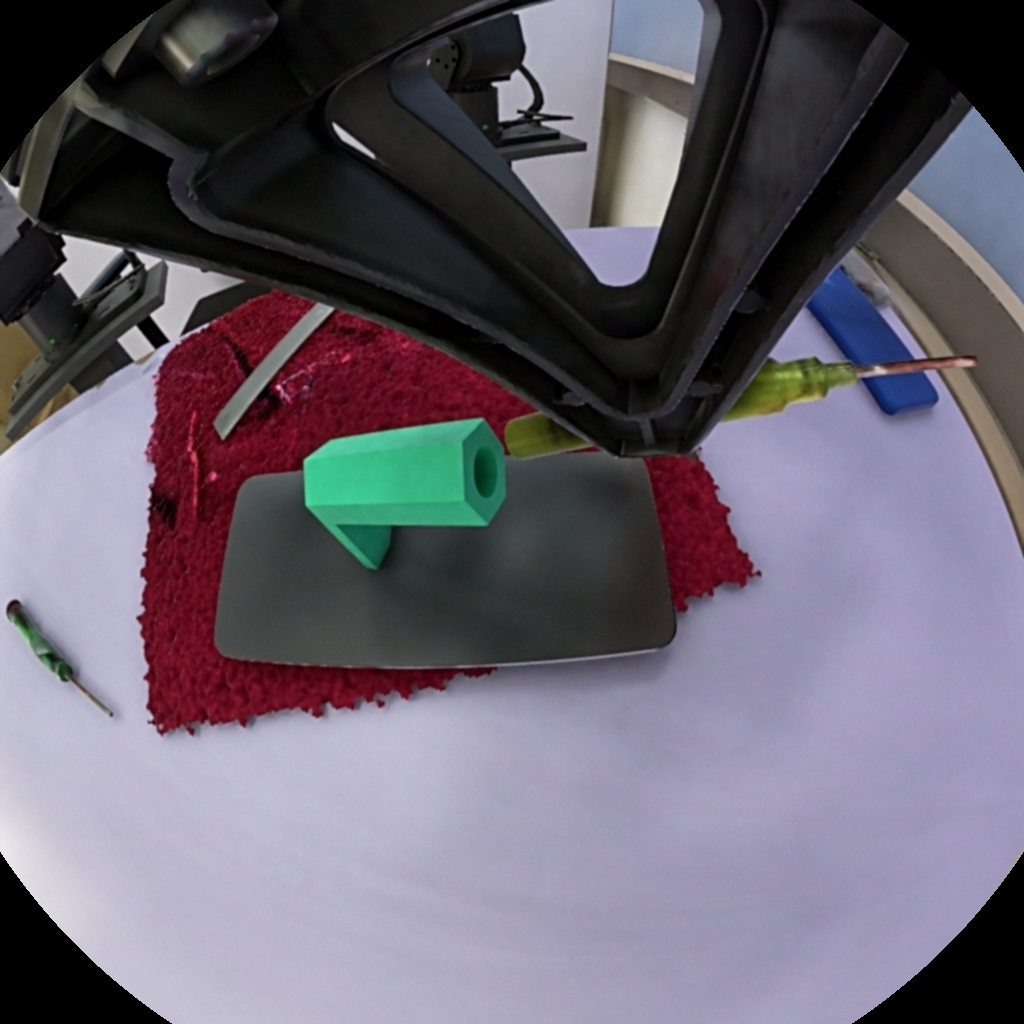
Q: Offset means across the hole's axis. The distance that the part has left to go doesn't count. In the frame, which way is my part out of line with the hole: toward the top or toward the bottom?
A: top

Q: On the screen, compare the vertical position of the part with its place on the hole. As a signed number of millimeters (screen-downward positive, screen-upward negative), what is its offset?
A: -5.6 mm

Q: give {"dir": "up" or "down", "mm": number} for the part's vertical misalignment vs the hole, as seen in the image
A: {"dir": "up", "mm": 5.6}

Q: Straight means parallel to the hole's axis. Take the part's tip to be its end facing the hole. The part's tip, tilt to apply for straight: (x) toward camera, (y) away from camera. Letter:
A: x

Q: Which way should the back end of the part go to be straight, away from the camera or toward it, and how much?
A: Away from the camera, 11.8 degrees.

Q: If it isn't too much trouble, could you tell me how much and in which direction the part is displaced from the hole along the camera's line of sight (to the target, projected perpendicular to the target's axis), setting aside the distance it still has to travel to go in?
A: 1.3 mm away from the camera

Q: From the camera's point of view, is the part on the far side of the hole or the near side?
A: The far side

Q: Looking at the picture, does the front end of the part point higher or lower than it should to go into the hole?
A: lower

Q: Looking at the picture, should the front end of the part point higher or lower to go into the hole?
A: higher
